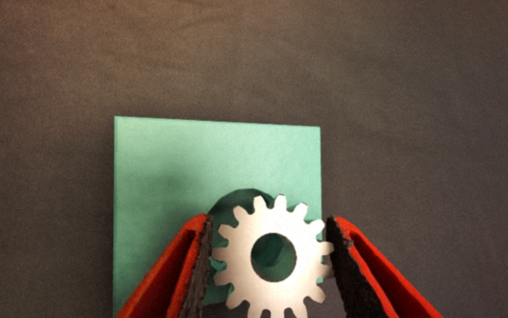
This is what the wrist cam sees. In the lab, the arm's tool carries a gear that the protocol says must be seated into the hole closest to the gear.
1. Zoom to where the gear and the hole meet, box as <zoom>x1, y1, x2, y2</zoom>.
<zoom>170, 98, 390, 318</zoom>
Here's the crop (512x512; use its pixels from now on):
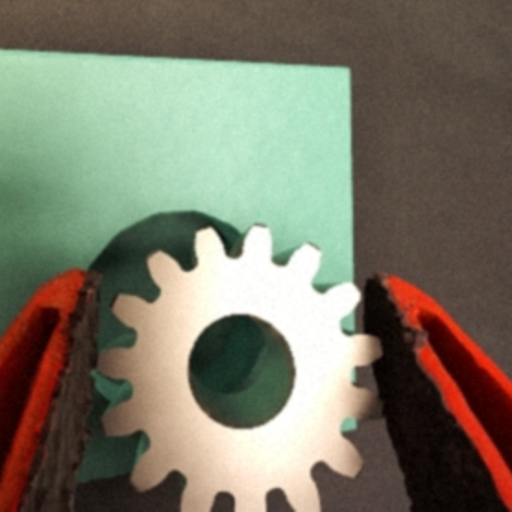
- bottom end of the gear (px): (226, 351)
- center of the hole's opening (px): (179, 313)
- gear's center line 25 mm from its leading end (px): (241, 369)
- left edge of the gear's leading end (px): (113, 360)
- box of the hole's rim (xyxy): [75, 211, 271, 418]
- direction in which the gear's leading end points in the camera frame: [-0.03, 0.25, 0.97]
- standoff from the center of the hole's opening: 1.4 cm
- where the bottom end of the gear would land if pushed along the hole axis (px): (201, 329)

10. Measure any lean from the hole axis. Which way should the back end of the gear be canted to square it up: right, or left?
It should be canted right.

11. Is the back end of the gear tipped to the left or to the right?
left

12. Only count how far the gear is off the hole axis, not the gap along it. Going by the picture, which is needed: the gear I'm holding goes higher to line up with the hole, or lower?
higher

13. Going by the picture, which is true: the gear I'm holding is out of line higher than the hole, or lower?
lower

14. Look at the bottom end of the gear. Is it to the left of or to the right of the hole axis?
right

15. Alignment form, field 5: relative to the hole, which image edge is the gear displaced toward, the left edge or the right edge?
Right edge

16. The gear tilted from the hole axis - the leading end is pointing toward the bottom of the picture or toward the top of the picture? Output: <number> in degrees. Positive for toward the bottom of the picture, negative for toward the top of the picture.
+13

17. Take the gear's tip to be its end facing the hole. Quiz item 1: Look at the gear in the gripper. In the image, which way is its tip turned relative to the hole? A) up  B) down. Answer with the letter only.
B
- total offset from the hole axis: 0.6 cm
